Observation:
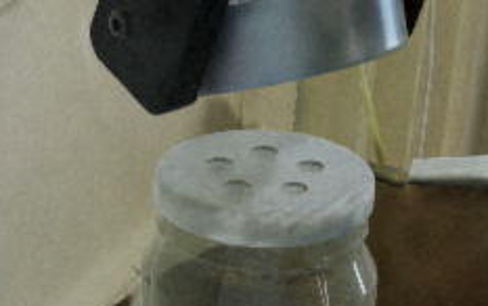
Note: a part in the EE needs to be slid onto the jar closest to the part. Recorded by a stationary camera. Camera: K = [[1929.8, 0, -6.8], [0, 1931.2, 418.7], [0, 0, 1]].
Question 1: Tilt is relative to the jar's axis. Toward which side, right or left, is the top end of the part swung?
left

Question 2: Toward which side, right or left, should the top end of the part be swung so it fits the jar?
right

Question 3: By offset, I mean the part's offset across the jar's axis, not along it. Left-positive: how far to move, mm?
1.1 mm

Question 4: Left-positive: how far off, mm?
-1.1 mm

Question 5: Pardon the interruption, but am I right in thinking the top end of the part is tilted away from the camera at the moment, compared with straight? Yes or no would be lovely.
Yes

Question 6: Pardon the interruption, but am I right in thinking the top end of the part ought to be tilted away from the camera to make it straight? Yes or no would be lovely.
No

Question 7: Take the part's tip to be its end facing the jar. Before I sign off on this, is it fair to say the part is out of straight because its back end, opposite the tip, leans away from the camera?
Yes

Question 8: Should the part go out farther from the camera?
No
